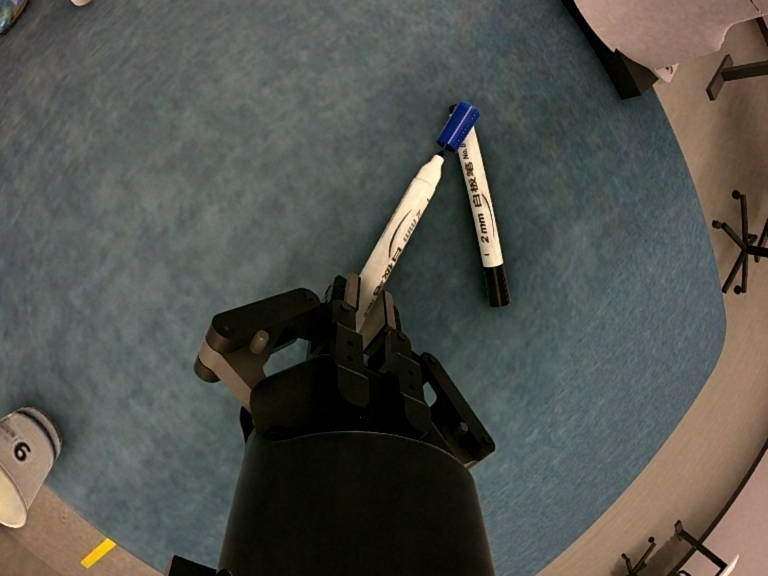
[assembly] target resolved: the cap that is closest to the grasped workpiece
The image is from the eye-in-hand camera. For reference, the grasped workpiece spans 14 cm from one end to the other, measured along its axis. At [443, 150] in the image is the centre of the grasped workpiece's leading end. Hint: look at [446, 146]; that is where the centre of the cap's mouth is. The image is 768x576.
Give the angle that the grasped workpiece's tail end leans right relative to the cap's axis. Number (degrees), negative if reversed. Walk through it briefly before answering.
Leading end at [443, 150]
50 mm back along its center line: [406, 217]
If it were straight, that would be at [402, 218]
The difference has a component of 2.9 px right
At about 1.66 px/mm, that's 2.9 / 1.66 = 1.7 mm
Its tail end leans asin(1.7 / 50) = 2° that way, so its leading end points left
Answer: 2
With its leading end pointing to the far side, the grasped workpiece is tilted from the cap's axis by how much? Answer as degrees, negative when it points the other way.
12
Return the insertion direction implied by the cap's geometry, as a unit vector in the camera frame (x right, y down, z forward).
[0.51, -0.85, -0.15]
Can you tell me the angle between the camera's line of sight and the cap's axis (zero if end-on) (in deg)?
75°
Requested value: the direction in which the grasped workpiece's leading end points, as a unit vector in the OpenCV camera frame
[0.48, -0.88, 0.06]
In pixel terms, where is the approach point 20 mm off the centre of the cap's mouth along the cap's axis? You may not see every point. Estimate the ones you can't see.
[430, 172]
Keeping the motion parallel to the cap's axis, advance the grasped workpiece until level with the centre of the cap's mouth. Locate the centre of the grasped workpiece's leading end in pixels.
[446, 145]
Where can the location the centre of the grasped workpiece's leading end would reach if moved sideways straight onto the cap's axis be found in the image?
[443, 151]
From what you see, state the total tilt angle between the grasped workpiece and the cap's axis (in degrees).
12°
